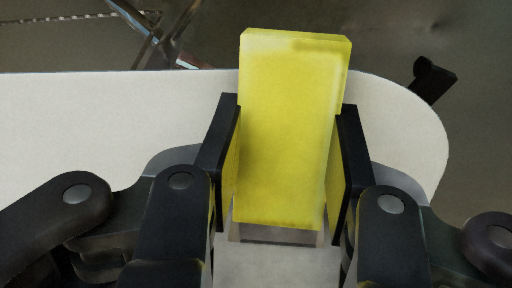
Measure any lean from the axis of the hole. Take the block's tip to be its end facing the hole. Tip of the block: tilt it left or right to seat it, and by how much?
Right by 4.5°

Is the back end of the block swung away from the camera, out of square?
Yes
